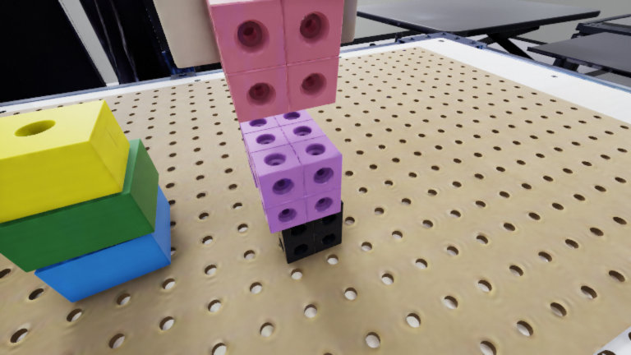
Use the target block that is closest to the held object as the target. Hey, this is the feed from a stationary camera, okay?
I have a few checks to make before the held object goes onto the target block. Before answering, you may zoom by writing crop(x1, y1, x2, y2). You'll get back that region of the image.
crop(110, 0, 390, 280)
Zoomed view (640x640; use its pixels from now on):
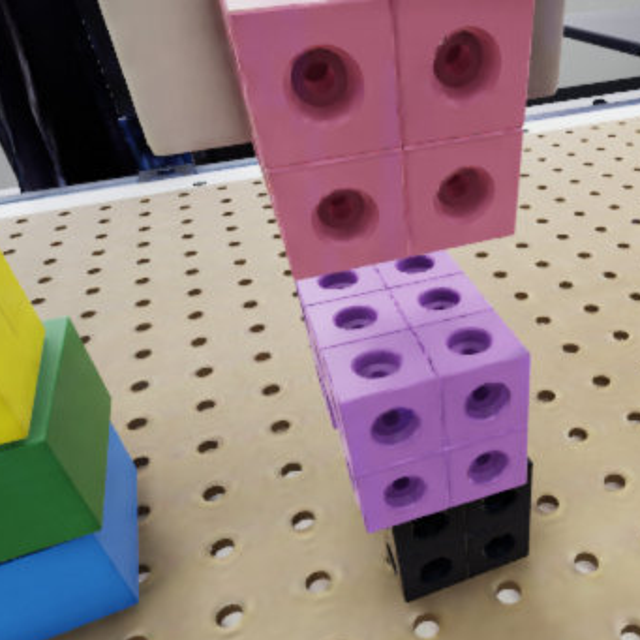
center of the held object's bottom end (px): (367,174)
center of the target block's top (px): (398,307)
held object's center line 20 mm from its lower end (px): (354,71)
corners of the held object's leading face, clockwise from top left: (246,124), (417,99), (515,236), (294,282)
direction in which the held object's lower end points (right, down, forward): [-0.02, 0.65, 0.76]
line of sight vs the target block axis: 59.8°
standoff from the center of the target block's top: 30.5 mm
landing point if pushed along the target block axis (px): (385,304)
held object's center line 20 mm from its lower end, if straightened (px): (351,65)

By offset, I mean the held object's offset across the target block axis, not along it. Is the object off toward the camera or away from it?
away

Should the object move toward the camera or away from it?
toward

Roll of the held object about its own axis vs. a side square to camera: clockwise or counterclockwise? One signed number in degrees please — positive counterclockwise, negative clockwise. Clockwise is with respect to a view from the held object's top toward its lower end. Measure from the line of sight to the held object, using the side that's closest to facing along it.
11.0

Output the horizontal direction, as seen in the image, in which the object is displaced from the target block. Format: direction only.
left

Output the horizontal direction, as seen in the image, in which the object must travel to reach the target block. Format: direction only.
right

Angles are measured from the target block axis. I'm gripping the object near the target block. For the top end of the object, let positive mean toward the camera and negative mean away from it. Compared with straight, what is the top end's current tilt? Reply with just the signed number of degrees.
10.3

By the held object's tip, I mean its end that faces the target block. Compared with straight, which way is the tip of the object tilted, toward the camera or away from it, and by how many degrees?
Away from the camera, 10.3°
